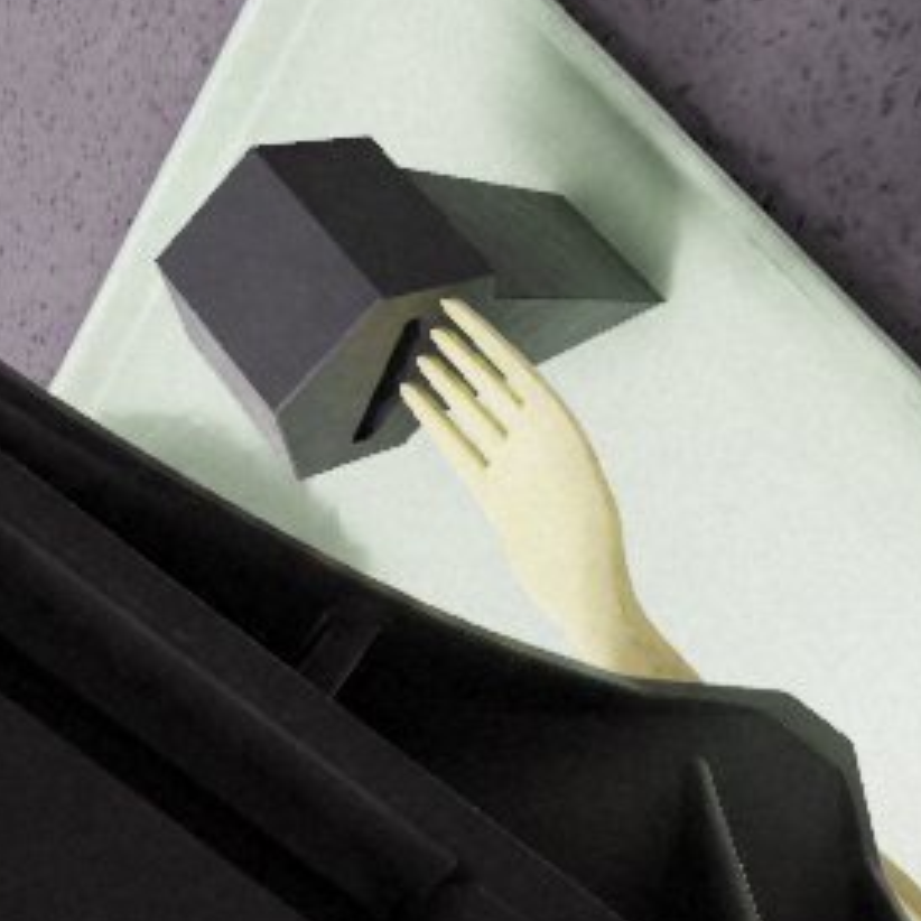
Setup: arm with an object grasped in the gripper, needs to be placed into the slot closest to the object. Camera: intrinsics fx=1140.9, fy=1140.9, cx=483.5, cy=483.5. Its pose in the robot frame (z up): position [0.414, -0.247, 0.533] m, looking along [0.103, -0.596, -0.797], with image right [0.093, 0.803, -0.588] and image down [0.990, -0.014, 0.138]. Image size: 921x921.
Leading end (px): [427, 342]
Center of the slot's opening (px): [394, 380]
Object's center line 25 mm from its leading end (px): [527, 456]
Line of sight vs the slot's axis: 64.2 degrees
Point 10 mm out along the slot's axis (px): [431, 424]
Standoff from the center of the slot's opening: 0.7 mm
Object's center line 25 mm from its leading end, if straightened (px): [526, 457]
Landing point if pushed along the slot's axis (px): [424, 339]
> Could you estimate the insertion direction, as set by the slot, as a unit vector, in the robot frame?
[-0.74, -0.67, 0.00]
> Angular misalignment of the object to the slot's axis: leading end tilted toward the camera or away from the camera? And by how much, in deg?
0.1 degrees away
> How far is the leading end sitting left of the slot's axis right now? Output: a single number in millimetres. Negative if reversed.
-7.8
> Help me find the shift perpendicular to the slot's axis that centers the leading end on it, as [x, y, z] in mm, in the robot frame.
[6.0, -6.5, 0.5]
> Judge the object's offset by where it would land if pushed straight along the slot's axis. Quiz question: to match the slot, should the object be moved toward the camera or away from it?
Away from it
